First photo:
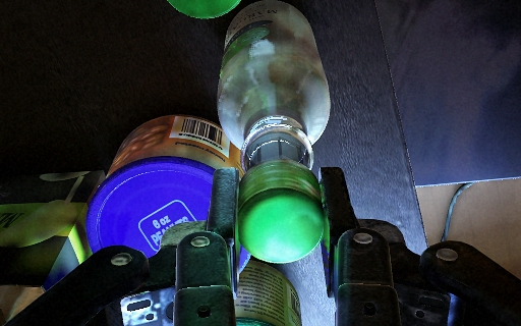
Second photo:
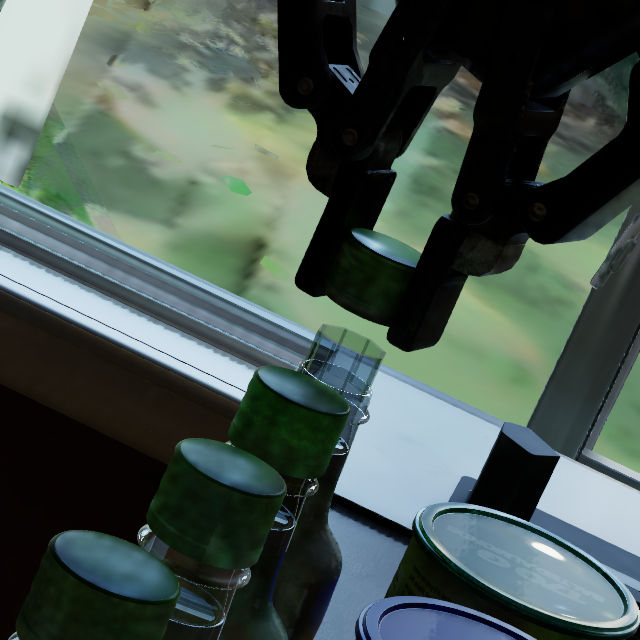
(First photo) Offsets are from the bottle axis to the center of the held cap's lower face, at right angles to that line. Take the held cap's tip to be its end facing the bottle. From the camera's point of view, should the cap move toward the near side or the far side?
Toward the far side.

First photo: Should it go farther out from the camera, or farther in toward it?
Farther out from the camera, 2.0 mm.
